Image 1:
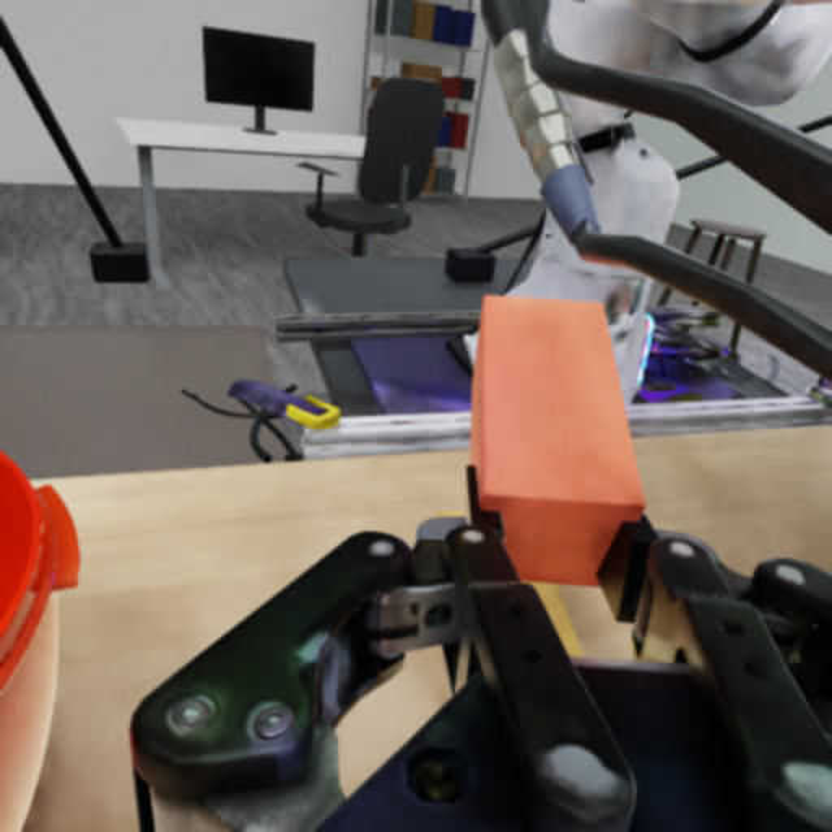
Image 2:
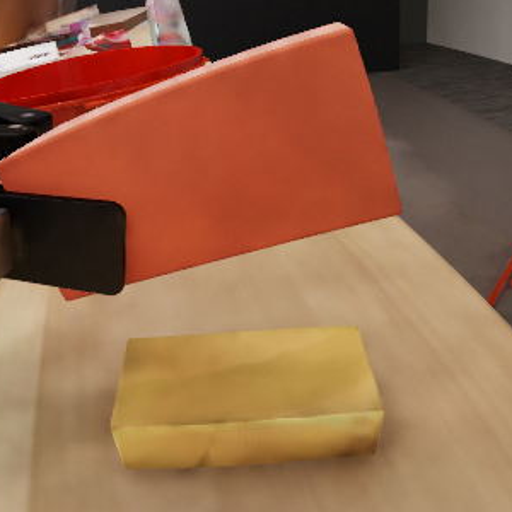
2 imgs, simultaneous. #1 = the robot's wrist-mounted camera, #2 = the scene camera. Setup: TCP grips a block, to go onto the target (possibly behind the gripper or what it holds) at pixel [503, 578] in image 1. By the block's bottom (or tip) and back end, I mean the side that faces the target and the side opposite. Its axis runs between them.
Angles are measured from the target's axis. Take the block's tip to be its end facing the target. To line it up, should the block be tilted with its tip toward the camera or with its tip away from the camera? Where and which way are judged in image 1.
Tilt it 17° with its tip toward the camera.
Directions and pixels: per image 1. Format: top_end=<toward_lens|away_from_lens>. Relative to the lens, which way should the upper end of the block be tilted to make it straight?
top_end=away_from_lens
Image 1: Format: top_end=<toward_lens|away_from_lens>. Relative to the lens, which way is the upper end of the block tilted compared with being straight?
top_end=toward_lens
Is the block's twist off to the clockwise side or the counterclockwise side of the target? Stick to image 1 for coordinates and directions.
clockwise
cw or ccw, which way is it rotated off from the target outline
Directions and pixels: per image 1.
cw
